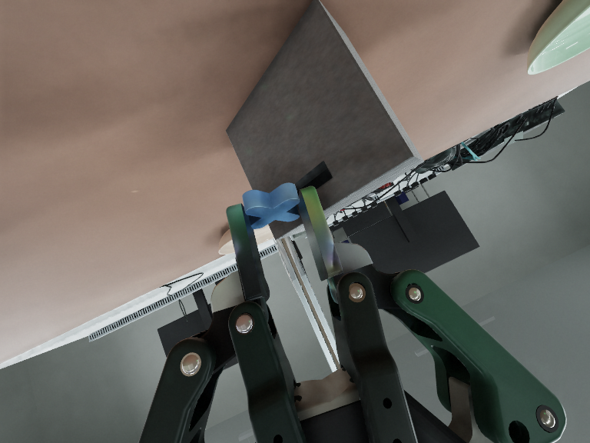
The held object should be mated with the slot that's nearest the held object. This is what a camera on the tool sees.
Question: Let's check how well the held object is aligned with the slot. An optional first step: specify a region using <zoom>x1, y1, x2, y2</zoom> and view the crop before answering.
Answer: <zoom>220, 130, 360, 270</zoom>
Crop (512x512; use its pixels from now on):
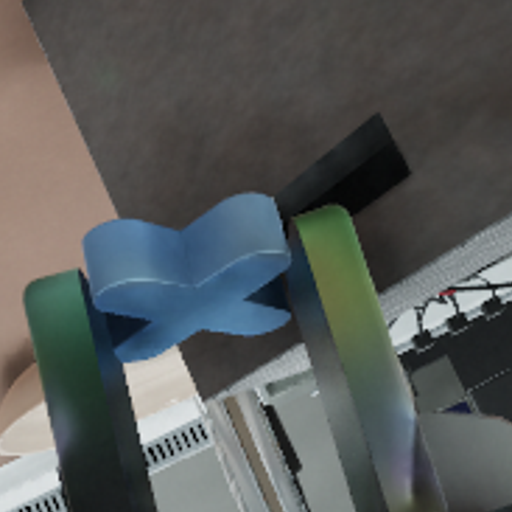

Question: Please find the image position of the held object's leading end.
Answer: [275, 300]

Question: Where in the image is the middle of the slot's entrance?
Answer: [316, 202]

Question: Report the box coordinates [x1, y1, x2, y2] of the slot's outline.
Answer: [237, 111, 411, 280]

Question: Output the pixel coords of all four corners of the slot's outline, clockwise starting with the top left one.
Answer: [237, 225], [378, 111], [411, 174], [263, 280]

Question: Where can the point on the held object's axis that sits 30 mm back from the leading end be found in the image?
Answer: [90, 268]

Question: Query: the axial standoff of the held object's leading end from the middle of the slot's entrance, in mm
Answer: 9.5 mm

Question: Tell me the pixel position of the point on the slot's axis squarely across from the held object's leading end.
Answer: [276, 203]

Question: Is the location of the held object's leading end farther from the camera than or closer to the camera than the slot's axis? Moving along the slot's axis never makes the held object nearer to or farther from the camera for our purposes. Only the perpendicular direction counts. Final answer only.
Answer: Farther

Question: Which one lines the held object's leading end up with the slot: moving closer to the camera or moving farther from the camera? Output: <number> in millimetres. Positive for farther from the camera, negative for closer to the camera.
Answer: -2.3

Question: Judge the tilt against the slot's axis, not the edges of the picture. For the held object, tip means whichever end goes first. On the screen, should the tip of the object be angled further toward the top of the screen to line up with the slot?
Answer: Yes

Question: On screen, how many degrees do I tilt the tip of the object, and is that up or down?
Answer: 14°, up

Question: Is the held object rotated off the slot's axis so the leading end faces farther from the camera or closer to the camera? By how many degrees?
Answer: Closer, 4°

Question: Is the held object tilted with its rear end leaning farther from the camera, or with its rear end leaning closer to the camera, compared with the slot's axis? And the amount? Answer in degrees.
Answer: Farther, 4°

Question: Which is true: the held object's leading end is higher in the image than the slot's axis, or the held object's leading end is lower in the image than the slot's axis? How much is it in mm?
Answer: Lower, 13.1 mm

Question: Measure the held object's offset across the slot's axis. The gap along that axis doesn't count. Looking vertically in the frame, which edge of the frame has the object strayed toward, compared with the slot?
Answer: The bottom edge
